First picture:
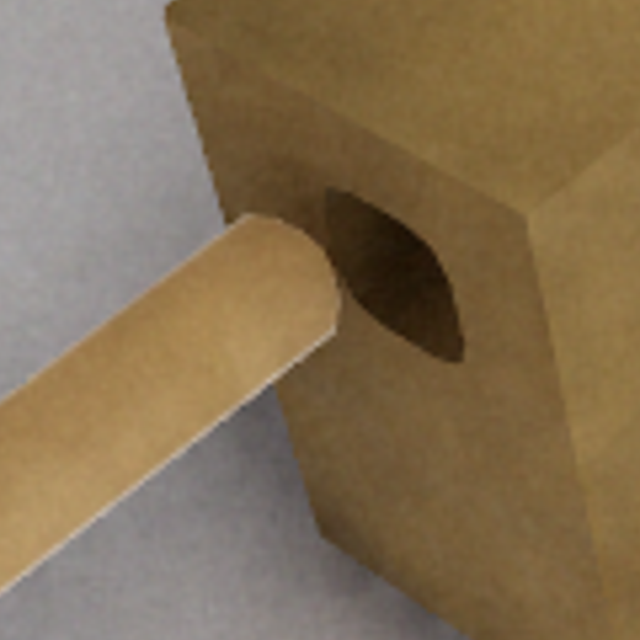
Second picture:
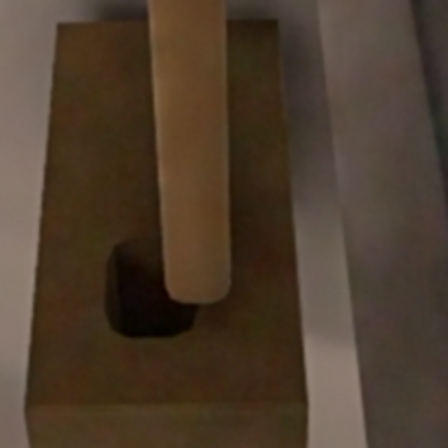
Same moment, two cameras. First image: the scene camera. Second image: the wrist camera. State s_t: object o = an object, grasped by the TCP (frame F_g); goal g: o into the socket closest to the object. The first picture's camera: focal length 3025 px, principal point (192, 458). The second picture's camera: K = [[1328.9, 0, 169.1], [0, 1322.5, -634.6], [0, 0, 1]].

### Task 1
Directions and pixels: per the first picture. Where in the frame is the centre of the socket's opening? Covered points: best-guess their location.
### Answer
(392, 276)

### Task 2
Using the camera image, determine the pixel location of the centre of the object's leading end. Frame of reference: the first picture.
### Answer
(303, 263)

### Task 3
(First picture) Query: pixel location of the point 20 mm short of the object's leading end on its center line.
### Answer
(29, 473)

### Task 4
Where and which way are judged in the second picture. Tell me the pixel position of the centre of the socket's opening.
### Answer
(151, 286)

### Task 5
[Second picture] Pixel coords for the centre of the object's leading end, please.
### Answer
(197, 272)

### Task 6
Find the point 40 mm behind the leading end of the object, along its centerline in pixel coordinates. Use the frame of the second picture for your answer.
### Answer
(188, 37)

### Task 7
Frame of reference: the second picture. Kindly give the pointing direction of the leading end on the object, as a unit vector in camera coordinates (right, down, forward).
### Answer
[0.03, 0.88, 0.47]

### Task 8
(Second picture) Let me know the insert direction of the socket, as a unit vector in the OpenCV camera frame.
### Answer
[0.03, 0.89, 0.46]

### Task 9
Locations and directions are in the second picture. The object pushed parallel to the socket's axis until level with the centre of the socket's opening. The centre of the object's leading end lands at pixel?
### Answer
(198, 284)

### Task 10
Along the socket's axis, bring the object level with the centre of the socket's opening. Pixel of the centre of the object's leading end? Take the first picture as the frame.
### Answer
(331, 241)

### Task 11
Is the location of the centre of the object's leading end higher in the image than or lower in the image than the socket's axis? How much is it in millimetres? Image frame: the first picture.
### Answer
Higher, 3.6 mm

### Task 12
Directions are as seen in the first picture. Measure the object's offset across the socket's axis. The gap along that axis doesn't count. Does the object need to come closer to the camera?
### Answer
Yes.
